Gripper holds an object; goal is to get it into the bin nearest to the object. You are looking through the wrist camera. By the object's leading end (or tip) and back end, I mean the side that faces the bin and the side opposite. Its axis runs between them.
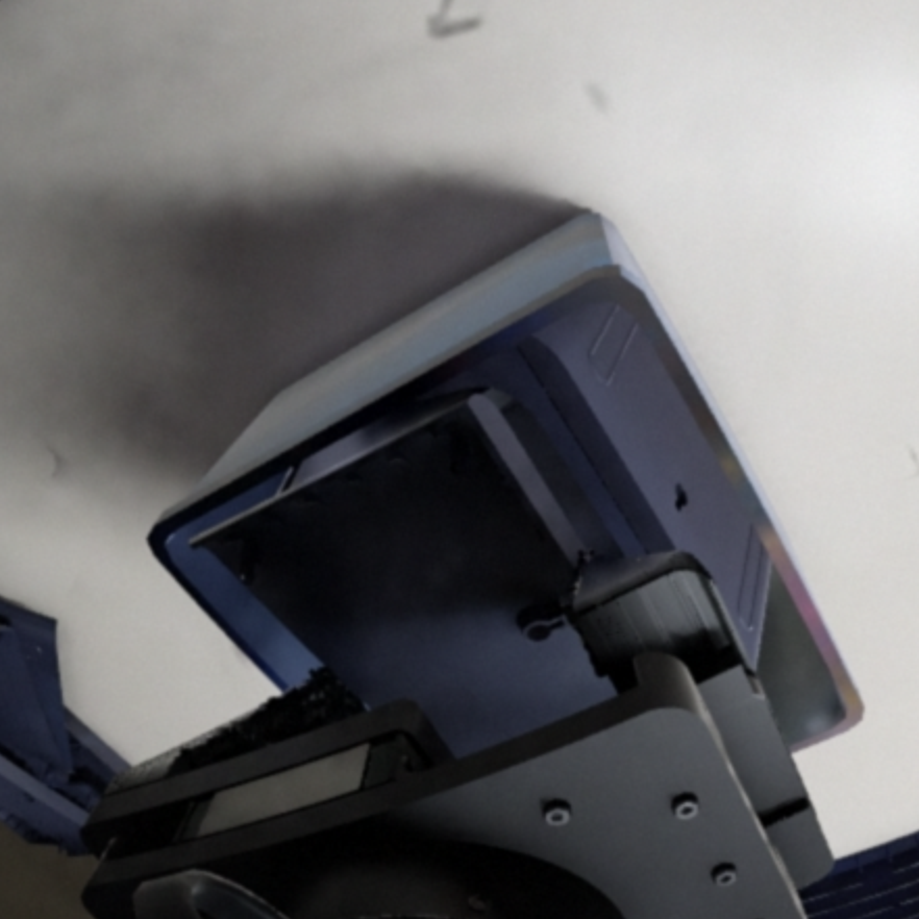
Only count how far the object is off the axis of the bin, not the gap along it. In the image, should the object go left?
No
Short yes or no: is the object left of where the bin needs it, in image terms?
Yes
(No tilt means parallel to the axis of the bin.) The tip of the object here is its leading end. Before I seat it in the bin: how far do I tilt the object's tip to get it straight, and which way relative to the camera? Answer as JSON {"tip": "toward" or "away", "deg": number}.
{"tip": "away", "deg": 2.3}
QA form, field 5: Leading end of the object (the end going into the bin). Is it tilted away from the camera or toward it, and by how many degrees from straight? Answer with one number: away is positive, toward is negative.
-2.3°
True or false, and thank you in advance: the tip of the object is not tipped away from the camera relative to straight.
True
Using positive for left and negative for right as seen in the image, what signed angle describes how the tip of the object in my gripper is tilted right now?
13.5°
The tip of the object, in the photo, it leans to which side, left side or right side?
left
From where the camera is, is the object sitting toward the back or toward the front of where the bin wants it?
front
